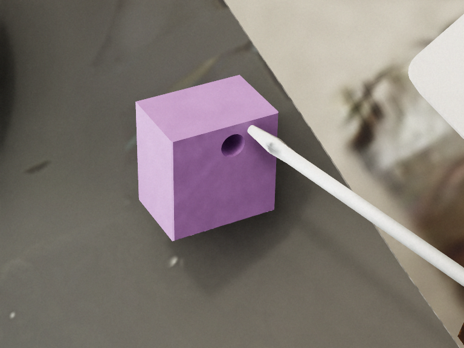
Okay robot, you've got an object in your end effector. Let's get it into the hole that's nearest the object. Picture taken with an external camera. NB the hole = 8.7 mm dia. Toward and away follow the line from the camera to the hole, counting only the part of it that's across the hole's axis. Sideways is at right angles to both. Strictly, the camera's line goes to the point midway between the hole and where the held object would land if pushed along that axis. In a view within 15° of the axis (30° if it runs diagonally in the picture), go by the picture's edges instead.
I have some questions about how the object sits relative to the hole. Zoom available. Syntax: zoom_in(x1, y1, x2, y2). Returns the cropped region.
zoom_in(210, 60, 330, 180)
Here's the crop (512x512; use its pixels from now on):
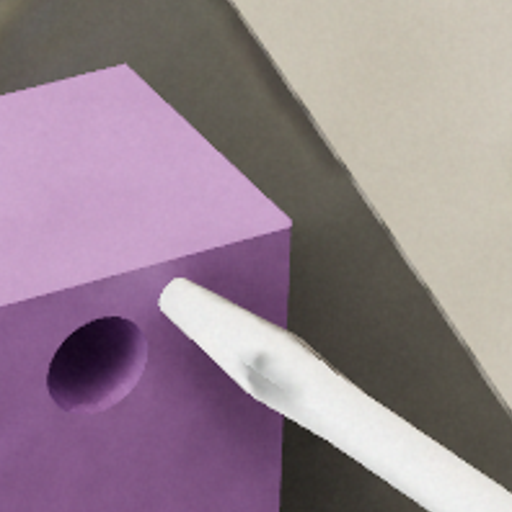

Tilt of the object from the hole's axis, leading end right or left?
left

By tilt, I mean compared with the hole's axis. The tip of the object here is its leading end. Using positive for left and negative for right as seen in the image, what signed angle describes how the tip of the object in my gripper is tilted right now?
9°

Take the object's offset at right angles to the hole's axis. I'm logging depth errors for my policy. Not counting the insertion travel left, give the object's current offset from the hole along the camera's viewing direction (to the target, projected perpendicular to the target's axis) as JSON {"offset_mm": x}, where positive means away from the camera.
{"offset_mm": -0.9}

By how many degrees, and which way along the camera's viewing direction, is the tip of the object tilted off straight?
12° toward the camera

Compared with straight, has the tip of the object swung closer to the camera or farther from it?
closer

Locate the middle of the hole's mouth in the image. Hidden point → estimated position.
(97, 365)

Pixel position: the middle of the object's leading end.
(173, 294)

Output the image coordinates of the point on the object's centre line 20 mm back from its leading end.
(356, 420)

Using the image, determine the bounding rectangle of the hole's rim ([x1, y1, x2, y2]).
[47, 316, 147, 414]

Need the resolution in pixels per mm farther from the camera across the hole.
9.6

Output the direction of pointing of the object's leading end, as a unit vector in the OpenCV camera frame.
[-0.67, -0.49, 0.57]

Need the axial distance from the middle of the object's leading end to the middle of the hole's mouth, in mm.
1.2

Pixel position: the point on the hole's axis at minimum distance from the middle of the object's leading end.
(104, 373)

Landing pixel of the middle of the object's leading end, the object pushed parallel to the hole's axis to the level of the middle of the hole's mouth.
(166, 287)
